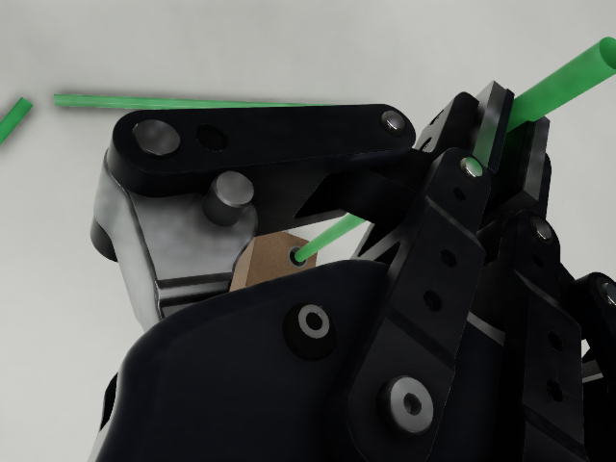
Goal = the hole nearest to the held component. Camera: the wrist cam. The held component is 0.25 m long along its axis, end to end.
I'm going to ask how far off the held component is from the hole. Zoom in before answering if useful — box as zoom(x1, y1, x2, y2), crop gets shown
zoom(270, 210, 370, 310)
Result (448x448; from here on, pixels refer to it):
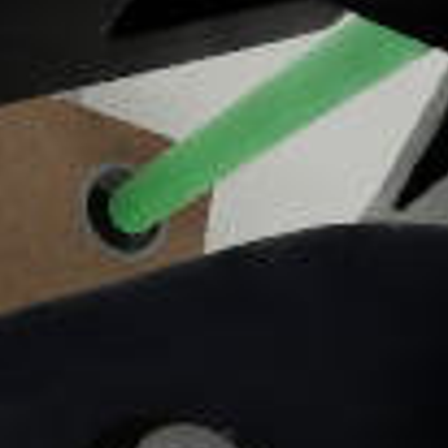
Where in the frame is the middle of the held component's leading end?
[132, 208]
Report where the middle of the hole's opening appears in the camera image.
[124, 210]
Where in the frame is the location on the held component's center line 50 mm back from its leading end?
[232, 144]
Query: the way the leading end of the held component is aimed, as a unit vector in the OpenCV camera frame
[-0.28, 0.22, 0.93]
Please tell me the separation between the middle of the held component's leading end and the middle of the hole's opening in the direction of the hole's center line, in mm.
2 mm
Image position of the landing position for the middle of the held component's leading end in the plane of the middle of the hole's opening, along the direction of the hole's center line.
[124, 212]
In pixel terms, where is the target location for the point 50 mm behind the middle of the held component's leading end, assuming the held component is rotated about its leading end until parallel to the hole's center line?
[315, 129]
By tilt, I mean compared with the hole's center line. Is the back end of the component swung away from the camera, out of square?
No
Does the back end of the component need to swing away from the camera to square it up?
Yes
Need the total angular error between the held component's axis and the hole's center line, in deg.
15 degrees
